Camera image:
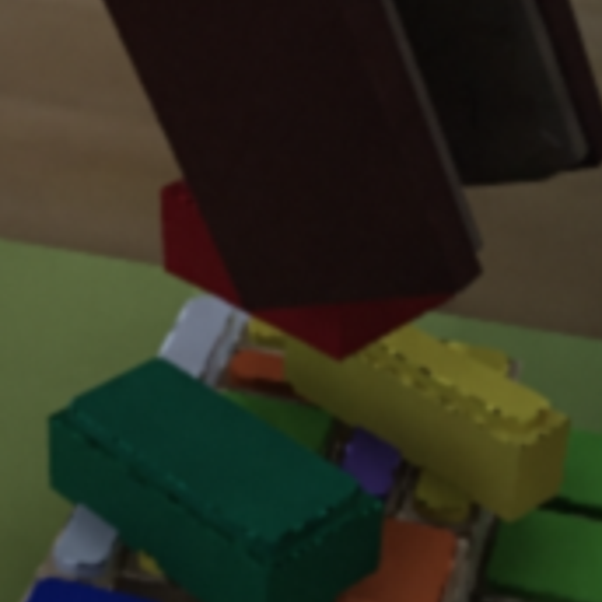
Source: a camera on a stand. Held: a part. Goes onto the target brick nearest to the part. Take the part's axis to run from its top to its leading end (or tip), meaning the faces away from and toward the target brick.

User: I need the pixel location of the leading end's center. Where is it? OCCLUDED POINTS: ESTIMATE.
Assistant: (305, 283)
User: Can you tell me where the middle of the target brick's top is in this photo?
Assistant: (209, 441)
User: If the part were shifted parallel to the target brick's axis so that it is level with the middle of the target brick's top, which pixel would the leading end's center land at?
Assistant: (299, 395)
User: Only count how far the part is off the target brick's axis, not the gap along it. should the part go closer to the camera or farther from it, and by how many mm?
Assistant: closer to the camera, 8.7 mm
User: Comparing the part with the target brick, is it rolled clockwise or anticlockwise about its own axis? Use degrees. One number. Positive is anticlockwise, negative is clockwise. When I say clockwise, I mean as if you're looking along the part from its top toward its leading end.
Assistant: 0
